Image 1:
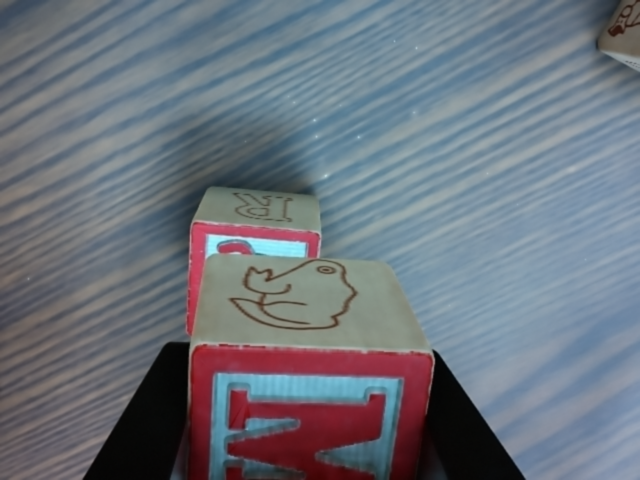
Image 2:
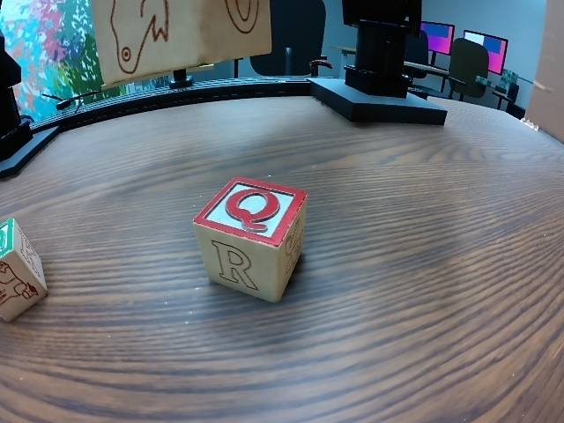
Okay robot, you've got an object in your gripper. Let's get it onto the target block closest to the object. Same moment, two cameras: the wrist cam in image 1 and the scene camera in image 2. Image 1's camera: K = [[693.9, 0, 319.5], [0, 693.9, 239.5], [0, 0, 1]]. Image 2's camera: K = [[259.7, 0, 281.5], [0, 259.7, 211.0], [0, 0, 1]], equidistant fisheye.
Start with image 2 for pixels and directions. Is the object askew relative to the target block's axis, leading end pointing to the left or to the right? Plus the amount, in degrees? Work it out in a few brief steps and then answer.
Leading end at (189, 63)
10 mm back along its center line: (185, 23)
If it were straight, that would be at (187, 22)
The difference has a component of 2.4 px to the left
At about 4.43 px/mm, that's 2.4 / 4.43 = 0.5 mm
Its tail end leans asin(0.5 / 10) = 3° that way, so its leading end points to the right
So: right, 3°

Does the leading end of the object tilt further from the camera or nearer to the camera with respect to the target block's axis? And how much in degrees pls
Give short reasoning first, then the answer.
If it were straight, the object would be seen about 85° from end-on
It's seen about 88° from end-on
Its tail end leans 88 - 85 = 3° further from the camera, so its leading end points nearer to the camera
So: nearer, 3°

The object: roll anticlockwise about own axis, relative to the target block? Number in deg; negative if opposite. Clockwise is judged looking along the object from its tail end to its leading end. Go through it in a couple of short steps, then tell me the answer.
Across its leading end, its midline runs from (147, 72) to (247, 57)
Matched to the target block, that would run from (147, 71) to (246, 57)
So it's rolled about 1° anticlockwise
So: +1

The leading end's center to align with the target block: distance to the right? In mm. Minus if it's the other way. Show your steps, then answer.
Leading end at (189, 63), target block at (252, 205)
Gap along the axis ≈ 46.3 mm
Pushed straight on, it lands at (211, 219)
Its miss has a component of 42.9 px to the left
Scale that way ≈ 3.1 px/mm
Offset = 42.9 / 3.1 = 13.8 mm
So: +13.8

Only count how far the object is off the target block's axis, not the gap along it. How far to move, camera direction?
4.7 mm away from the camera.

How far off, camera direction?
4.7 mm too close to the camera.
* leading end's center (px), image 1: (292, 339)
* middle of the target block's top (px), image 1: (252, 286)
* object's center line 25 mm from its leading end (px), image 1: (303, 429)
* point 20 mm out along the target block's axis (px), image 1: (245, 325)
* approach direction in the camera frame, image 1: [-0.03, -0.34, 0.94]
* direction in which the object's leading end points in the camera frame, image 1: [-0.09, -0.34, 0.93]
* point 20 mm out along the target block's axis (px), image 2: (249, 149)
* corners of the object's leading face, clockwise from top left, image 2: (101, 87), (182, 62), (274, 53), (204, 66)
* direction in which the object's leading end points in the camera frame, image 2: [0.04, 0.80, 0.60]
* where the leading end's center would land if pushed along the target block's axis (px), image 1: (294, 243)

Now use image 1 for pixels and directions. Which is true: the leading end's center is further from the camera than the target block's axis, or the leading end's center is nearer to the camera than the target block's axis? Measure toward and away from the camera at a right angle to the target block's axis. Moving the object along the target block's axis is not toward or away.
nearer
